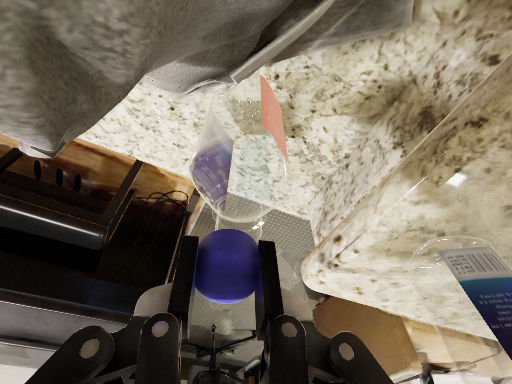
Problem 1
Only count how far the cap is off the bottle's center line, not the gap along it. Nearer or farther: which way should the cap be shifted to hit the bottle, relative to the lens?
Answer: Nearer
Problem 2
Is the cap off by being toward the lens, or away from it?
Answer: Away from the lens, 2.4 mm.
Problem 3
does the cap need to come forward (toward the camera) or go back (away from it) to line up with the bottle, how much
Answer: forward, 2.4 mm
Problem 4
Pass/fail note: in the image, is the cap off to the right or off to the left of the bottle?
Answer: Off to the left
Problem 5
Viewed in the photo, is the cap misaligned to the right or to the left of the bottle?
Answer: Left
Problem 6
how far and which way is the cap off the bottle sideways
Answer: 4.3 mm left
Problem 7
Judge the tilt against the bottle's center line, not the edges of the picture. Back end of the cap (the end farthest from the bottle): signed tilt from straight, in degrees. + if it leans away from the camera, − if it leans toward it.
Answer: -14°
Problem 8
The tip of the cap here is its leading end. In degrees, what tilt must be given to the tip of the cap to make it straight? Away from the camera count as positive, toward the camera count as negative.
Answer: -14°
